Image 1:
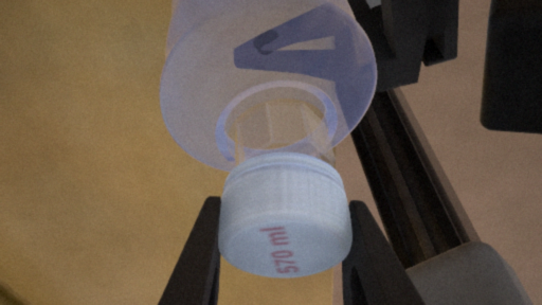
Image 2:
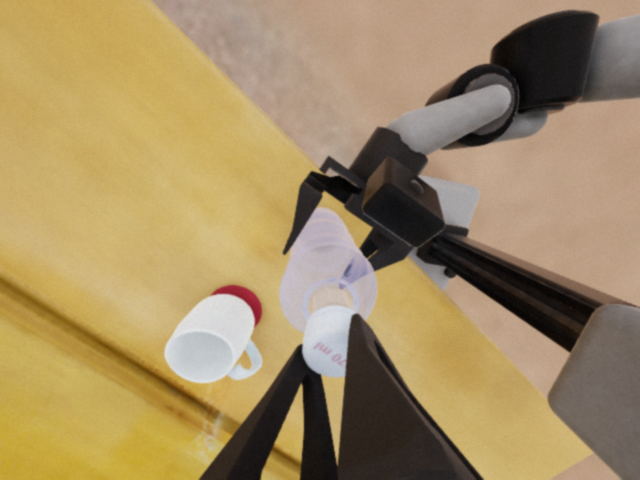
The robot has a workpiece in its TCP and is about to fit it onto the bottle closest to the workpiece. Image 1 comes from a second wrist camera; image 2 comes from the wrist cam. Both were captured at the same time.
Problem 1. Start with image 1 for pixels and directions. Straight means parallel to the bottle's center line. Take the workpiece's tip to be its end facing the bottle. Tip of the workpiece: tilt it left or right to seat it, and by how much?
Left by 7°

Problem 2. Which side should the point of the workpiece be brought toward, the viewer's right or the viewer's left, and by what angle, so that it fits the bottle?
The viewer's left, 7°

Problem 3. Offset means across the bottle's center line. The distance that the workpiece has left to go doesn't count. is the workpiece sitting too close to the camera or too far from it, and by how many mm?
too far from the camera, 2 mm

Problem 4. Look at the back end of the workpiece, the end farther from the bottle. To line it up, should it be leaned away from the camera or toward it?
Toward it

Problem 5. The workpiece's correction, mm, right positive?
1 mm
